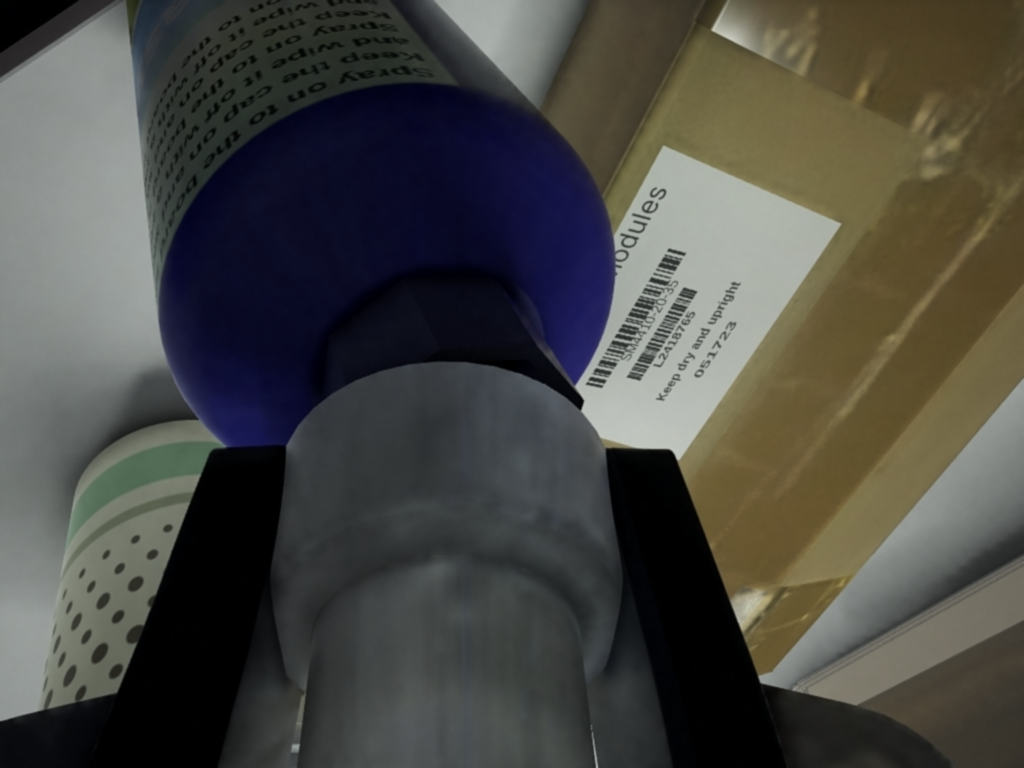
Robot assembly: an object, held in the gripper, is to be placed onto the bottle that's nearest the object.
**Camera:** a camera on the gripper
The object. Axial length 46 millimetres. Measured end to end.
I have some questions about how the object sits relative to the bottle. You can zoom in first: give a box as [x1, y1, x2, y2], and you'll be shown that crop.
[200, 188, 780, 768]
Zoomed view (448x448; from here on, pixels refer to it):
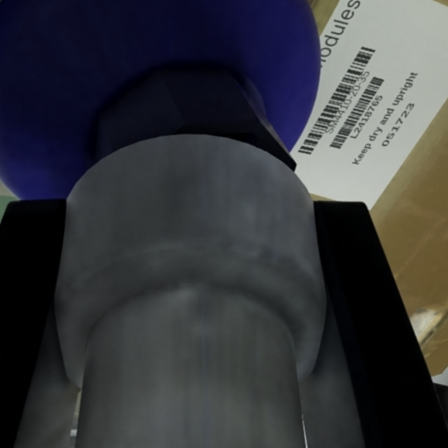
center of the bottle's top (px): (206, 199)
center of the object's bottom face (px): (190, 232)
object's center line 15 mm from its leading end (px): (191, 342)
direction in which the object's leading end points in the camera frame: [-0.06, -0.62, 0.78]

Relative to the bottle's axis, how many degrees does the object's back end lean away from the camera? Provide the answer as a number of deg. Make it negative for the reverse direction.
-5

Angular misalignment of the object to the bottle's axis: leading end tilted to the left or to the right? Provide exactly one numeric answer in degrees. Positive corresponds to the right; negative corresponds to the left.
+16

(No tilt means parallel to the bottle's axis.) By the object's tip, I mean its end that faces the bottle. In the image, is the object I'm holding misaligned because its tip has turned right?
Yes

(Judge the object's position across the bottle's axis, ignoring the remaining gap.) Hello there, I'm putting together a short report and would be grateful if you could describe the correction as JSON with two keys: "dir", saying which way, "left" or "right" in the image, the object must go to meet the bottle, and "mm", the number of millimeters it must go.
{"dir": "right", "mm": 3.3}

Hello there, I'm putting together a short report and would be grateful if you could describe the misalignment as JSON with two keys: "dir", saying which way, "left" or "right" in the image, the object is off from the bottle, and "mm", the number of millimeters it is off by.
{"dir": "left", "mm": 3.3}
